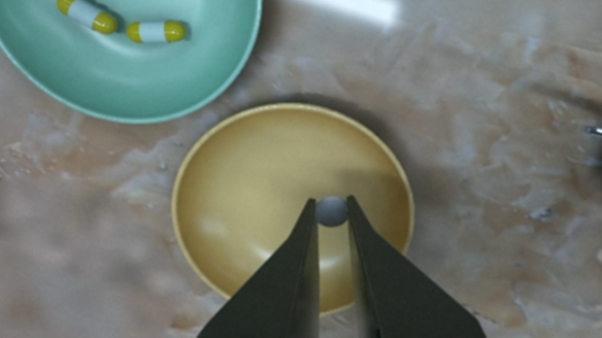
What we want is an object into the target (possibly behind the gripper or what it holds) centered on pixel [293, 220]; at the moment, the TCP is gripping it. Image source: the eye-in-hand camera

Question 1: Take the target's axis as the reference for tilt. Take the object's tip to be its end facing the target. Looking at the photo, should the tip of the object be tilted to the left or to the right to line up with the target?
To the right.
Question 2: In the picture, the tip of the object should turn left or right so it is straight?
right
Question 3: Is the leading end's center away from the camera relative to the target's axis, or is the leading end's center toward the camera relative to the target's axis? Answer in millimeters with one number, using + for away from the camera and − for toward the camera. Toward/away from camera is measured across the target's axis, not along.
-15.9
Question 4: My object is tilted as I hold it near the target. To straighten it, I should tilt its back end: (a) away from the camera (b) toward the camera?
b
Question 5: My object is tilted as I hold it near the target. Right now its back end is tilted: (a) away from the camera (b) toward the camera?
a
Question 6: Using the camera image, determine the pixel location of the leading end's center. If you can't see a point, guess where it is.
[331, 207]
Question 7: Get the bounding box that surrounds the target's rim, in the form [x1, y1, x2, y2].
[177, 110, 409, 315]
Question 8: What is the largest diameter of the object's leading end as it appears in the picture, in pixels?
35 px
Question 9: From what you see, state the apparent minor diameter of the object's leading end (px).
27 px
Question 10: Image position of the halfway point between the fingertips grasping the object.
[333, 211]
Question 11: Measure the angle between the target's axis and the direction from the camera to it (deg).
32 deg
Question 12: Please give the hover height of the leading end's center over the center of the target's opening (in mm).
12.9 mm
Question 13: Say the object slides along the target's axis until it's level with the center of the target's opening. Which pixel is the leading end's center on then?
[333, 191]
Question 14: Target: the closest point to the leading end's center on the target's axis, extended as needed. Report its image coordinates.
[289, 238]
